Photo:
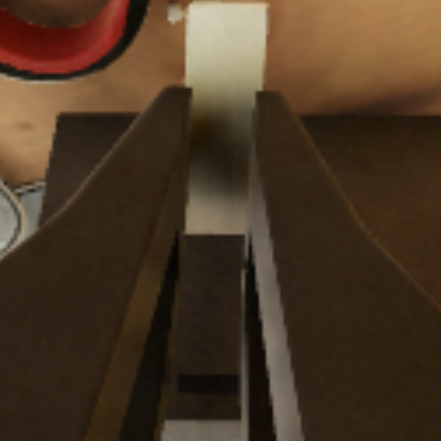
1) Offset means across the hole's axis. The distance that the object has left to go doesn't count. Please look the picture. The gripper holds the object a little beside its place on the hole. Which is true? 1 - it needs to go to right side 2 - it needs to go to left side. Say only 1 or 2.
2
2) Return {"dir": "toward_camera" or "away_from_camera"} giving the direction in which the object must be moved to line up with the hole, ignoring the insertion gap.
{"dir": "toward_camera"}
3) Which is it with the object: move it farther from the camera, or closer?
Move it closer to the camera, 8 mm.
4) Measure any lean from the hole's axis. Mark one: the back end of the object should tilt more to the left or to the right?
left
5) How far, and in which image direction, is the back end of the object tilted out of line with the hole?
5° to the right
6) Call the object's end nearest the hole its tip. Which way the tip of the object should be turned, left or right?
It should be turned to the right.
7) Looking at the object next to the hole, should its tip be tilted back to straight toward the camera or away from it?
Its tip should be tilted back away from the camera.
